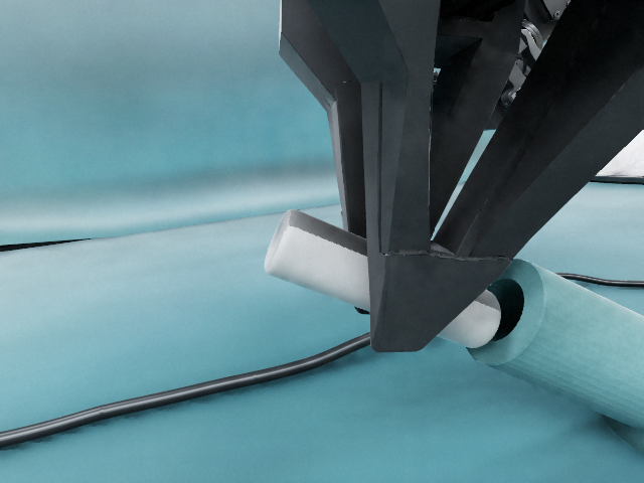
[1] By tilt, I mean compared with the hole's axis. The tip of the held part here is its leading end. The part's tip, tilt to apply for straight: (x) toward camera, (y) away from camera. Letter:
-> x
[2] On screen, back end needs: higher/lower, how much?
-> Higher, 2°
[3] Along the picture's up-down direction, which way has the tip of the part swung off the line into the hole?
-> Upward
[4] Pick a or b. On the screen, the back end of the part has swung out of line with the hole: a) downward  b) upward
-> a
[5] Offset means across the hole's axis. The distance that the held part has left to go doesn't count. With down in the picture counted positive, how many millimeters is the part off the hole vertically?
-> 4 mm
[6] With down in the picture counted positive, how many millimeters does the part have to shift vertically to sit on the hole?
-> -4 mm
